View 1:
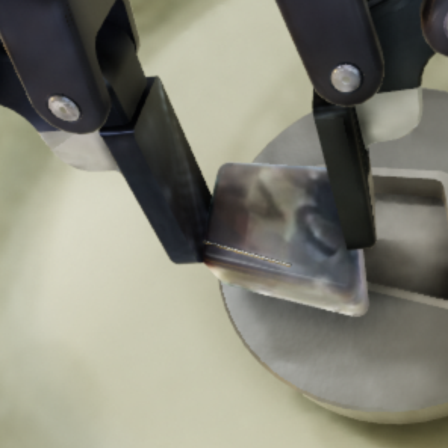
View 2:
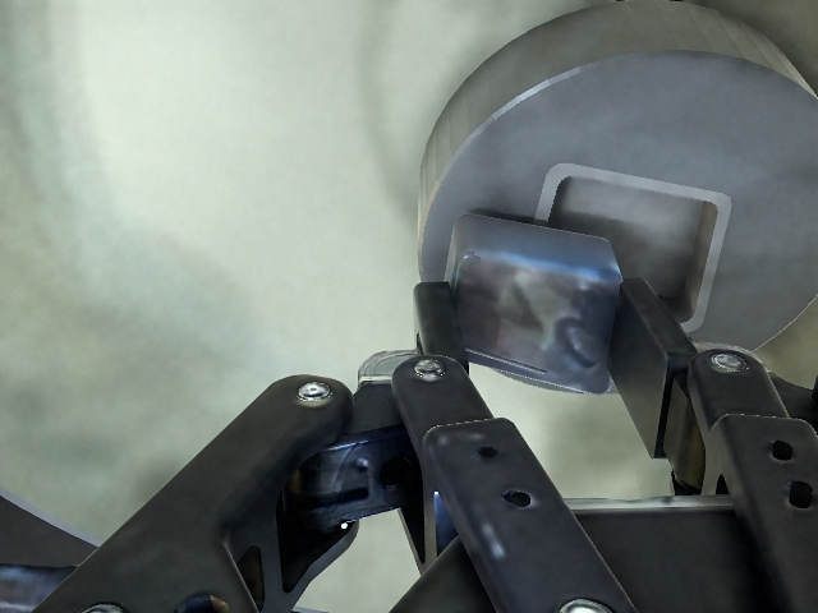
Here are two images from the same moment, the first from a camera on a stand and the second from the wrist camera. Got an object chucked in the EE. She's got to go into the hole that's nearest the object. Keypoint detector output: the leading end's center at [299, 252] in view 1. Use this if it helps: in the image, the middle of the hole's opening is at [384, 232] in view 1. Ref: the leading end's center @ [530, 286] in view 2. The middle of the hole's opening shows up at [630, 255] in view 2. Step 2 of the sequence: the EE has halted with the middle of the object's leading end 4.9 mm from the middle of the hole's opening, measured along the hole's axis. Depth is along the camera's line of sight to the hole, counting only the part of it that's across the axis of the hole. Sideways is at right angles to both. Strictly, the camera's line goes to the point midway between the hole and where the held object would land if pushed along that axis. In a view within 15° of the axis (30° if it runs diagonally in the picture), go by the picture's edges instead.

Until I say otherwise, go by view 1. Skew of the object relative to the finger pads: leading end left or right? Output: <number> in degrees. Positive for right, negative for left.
1.8
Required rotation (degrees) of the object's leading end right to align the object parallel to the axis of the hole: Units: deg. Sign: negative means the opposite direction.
1.7
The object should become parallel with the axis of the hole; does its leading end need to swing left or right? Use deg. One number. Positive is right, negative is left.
1.7
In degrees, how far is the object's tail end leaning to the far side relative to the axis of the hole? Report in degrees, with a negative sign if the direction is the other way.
2.7
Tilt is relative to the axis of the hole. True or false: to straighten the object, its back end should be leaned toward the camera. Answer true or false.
true
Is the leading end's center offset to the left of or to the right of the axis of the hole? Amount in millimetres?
Left, 23.1 mm
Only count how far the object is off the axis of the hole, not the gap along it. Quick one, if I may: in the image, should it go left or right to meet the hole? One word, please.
right
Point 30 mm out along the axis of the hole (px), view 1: [367, 170]
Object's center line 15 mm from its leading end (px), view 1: [282, 222]
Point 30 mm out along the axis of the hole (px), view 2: [658, 347]
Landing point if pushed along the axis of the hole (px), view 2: [528, 273]
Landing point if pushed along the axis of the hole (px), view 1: [304, 259]
